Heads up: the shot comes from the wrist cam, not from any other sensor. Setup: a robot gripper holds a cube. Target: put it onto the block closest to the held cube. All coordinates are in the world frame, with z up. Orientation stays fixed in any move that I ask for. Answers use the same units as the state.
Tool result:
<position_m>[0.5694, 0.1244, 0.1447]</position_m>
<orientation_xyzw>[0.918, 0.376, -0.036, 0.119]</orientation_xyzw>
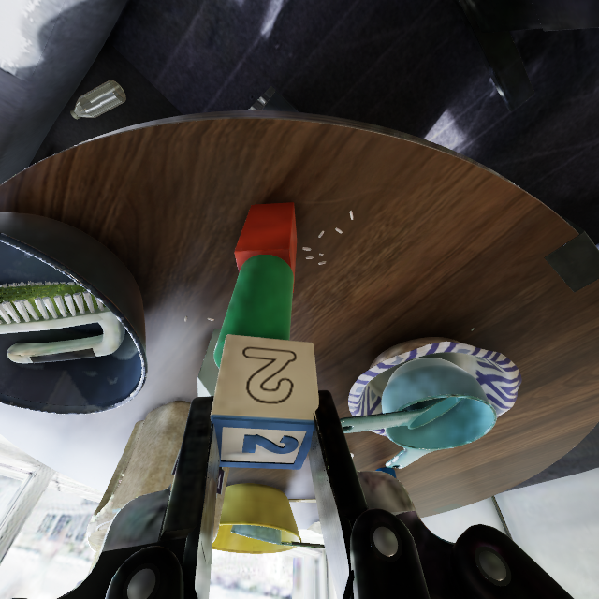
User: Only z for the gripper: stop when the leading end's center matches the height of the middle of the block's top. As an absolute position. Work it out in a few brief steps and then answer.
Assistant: Now at [0.5694, 0.1244, 0.1447]
Move by [0.0000, 0.0000, -0.0024]
x: 0.5694 + 0.0000 = 0.5694
y: 0.1244 + 0.0000 = 0.1244
z: 0.1447 - 0.0024 = 0.1423
=> [0.5694, 0.1244, 0.1423]
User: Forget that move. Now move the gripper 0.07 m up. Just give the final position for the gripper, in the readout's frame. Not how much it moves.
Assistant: [0.5694, 0.1244, 0.2147]
